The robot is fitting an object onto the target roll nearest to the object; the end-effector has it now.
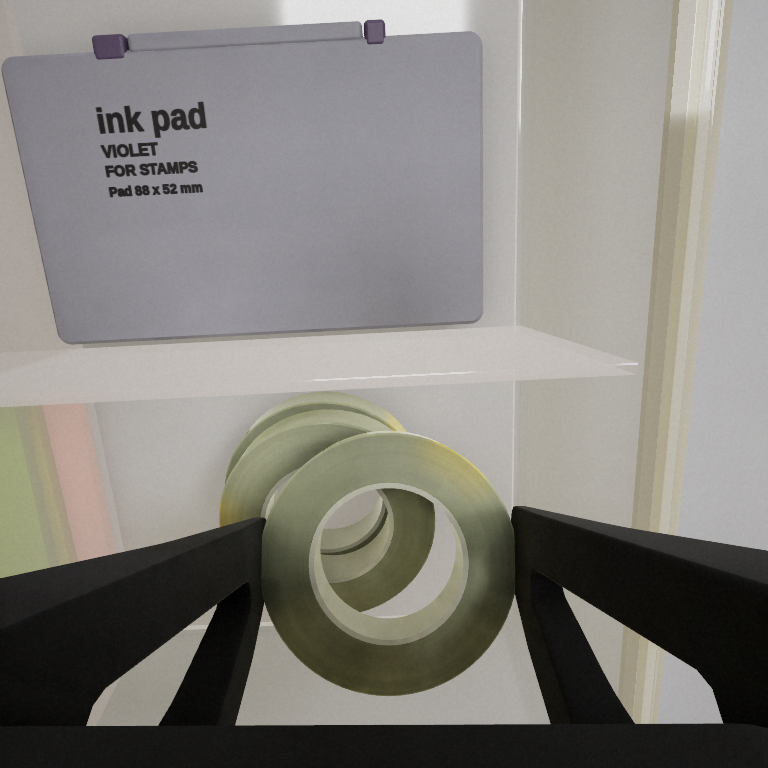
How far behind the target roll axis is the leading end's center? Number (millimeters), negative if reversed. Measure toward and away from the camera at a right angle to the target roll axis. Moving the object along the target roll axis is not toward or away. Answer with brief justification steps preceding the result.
Leading end at (388, 549), target roll at (327, 525)
Gap along the axis ≈ 10.3 mm
Pushed straight on, it lands at (387, 524)
Its miss has a component of 5.4 px toward the viewer
Scale that way ≈ 3.76 px/mm
Offset = 5.4 / 3.76 = 1.4 mm
Answer: -1.4
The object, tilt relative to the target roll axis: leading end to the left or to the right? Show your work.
Leading end at (388, 549)
10 mm back along its center line: (388, 563)
If it were straight, that would be at (388, 577)
The difference has a component of 1.3 px to the left
At about 4.99 px/mm, that's 1.3 / 4.99 = 0.3 mm
Its tail end leans asin(0.3 / 10) = 2° that way, so its leading end points to the right
Answer: right
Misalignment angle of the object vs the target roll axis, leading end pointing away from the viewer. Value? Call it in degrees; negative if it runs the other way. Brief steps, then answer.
If it were straight, the object would be seen about 33° from end-on
It's seen about 15° from end-on
Its tail end leans 33 - 15 = 18° toward the viewer, so its leading end points away from the viewer
Answer: 18
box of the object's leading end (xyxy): [270, 430, 505, 670]
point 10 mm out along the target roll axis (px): (322, 549)
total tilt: 17 deg
